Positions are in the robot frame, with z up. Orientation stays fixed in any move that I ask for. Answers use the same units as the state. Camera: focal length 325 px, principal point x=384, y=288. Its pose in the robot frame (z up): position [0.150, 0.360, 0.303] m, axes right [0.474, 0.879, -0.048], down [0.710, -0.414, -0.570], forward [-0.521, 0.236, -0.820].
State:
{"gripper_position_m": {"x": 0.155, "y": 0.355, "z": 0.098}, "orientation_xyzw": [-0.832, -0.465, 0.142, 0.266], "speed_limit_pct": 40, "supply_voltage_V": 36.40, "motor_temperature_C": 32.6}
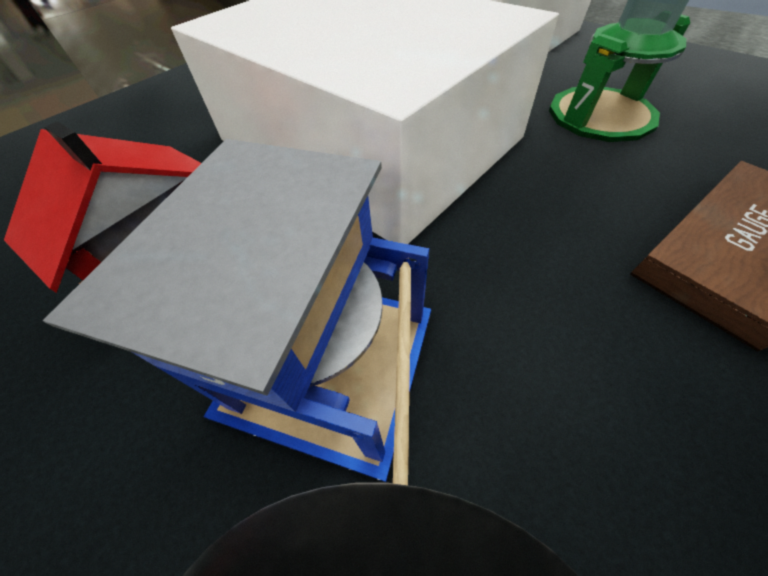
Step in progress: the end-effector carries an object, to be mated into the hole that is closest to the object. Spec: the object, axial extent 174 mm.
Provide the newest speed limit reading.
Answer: 40%
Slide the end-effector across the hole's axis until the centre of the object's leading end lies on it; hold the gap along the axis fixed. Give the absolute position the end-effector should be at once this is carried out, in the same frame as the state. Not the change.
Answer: {"x": 0.158, "y": 0.358, "z": 0.095}
